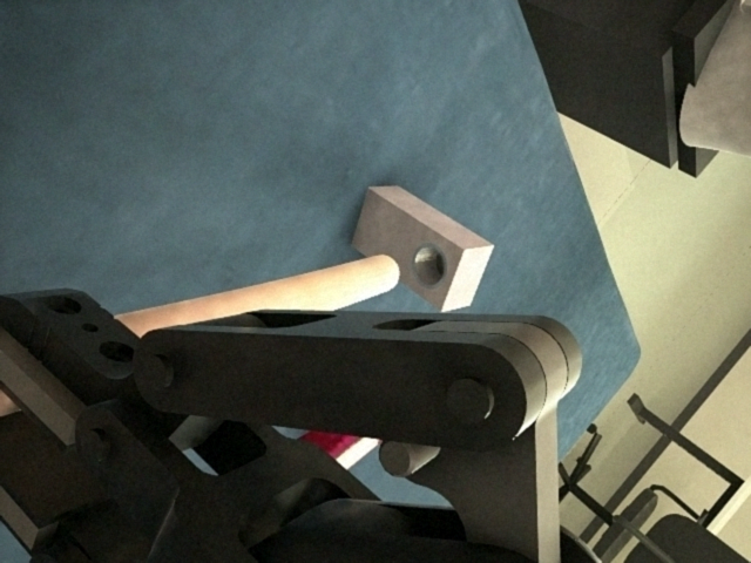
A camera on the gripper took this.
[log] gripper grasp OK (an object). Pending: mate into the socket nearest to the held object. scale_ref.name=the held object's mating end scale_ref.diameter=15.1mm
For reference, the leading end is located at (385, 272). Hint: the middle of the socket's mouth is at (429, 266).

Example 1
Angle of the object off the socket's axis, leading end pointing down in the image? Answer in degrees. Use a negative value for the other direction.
-2.5
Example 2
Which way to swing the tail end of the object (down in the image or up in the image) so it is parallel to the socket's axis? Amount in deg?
up, 2.5°
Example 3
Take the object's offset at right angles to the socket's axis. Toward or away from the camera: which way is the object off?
Toward the camera
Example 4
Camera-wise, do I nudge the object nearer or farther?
farther
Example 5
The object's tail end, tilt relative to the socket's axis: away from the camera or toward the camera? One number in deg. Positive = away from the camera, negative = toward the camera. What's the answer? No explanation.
-16.5
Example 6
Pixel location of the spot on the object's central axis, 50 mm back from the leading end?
(318, 289)
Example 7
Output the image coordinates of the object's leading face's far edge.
(370, 274)
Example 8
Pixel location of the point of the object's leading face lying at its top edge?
(382, 255)
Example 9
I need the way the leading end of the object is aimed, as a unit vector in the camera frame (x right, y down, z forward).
[0.47, -0.13, 0.87]
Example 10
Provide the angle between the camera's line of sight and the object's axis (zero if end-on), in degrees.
28.0°
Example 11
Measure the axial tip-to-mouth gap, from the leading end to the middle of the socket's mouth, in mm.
32 mm
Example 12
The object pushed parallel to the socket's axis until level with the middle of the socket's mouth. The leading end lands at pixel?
(436, 263)
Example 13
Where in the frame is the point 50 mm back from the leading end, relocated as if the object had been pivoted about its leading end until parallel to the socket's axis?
(286, 288)
